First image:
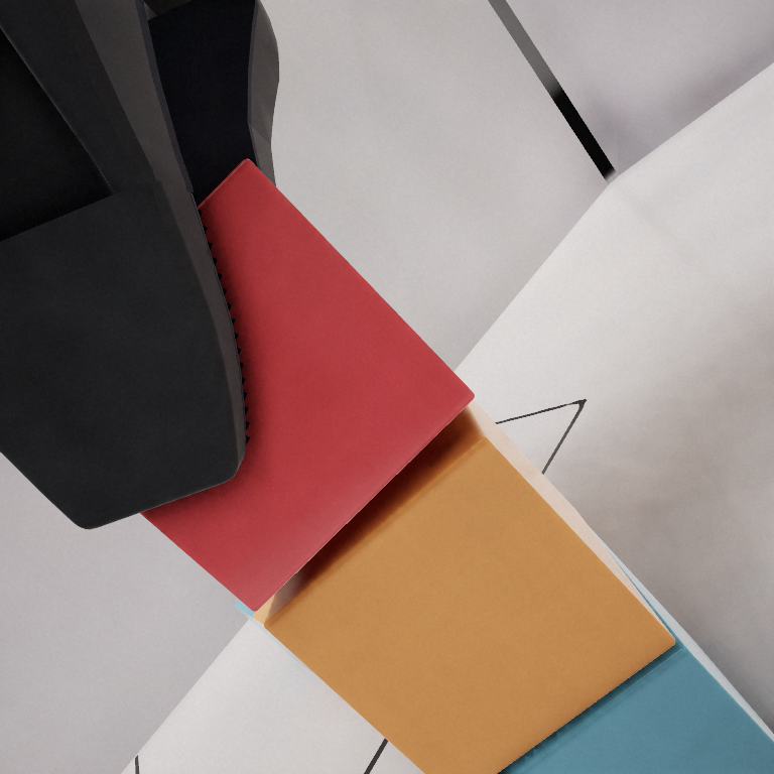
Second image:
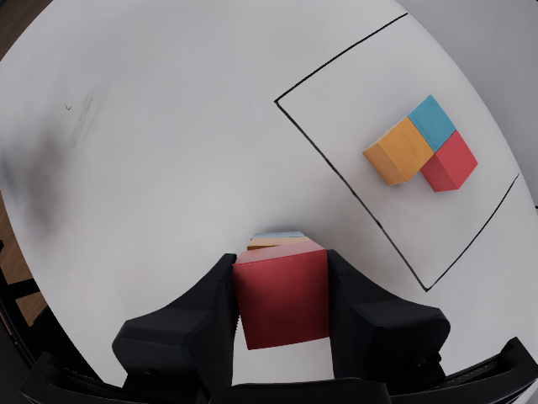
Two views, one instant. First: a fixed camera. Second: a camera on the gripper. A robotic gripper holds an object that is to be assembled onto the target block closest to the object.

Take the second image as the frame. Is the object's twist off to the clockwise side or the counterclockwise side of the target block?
counterclockwise
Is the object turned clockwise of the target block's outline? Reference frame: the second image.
No.
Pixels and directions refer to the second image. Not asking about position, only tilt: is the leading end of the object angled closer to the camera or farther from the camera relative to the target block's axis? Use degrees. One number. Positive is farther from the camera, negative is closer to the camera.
1
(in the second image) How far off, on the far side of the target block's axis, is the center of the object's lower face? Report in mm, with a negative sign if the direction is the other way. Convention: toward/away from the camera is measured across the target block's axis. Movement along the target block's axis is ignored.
-0.1
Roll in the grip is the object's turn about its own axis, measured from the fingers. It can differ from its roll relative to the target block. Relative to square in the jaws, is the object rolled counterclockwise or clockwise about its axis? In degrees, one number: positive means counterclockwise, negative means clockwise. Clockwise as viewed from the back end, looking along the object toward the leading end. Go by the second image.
8
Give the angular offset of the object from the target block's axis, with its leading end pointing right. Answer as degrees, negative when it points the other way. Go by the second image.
0
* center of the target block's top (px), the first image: (372, 477)
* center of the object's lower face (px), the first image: (360, 465)
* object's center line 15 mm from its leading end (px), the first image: (294, 402)
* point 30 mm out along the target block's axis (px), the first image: (242, 346)
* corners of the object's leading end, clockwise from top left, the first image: (287, 508), (427, 370), (478, 396), (253, 616)
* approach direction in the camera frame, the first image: [0.68, 0.72, 0.15]
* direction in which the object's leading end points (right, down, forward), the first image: [0.70, 0.70, 0.14]
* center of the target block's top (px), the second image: (282, 278)
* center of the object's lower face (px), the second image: (282, 280)
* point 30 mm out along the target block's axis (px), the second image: (284, 295)
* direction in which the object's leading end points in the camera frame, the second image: [0.01, 0.05, 1.00]
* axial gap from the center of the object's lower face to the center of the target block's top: 2.9 mm
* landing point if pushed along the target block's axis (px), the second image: (282, 278)
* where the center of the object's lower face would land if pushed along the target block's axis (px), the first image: (372, 478)
